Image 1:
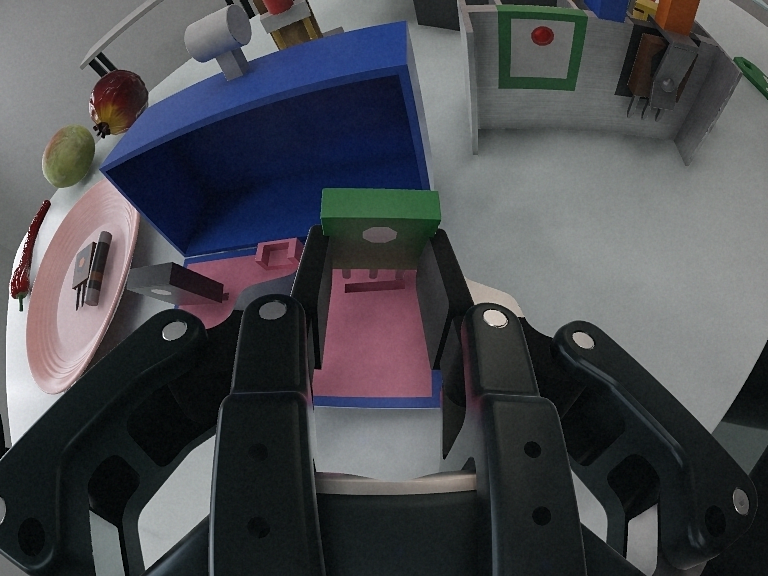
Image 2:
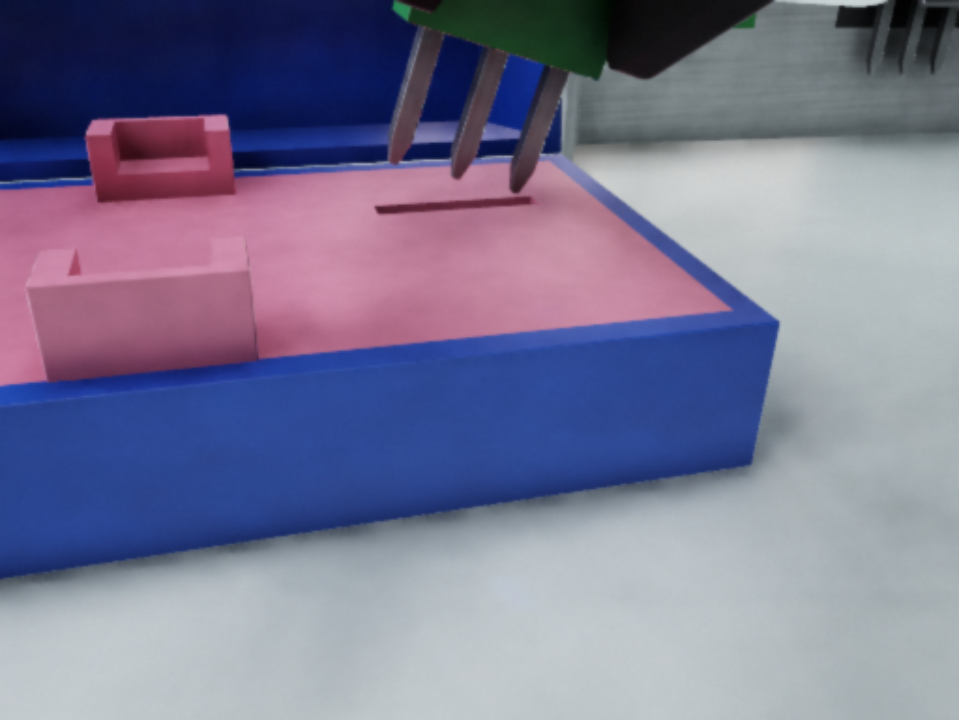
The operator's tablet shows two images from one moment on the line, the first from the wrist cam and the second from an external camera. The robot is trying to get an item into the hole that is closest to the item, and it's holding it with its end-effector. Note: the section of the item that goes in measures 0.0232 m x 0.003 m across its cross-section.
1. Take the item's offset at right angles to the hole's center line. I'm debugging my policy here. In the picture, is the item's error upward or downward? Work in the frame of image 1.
Upward

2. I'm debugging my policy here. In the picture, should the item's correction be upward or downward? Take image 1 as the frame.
Downward

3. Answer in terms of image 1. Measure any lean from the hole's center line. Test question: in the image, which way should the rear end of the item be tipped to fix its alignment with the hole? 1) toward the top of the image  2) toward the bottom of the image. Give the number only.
1

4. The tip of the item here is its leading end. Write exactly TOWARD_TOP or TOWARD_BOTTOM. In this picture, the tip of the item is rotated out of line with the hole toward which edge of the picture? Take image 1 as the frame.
TOWARD_TOP

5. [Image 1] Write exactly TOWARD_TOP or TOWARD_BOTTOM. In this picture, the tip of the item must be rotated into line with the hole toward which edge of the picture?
TOWARD_BOTTOM

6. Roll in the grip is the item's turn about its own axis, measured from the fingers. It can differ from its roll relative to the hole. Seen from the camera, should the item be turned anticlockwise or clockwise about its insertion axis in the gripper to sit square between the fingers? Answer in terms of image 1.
Clockwise

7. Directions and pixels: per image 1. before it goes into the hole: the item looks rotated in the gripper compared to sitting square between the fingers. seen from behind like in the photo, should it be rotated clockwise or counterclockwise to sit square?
clockwise

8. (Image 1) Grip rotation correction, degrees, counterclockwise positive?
-2°

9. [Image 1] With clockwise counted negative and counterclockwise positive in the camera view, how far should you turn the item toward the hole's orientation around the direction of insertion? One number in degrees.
-2°

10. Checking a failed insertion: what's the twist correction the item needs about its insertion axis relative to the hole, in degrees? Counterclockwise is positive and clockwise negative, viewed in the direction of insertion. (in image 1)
-2°

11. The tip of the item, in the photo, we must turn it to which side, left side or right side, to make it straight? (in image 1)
right
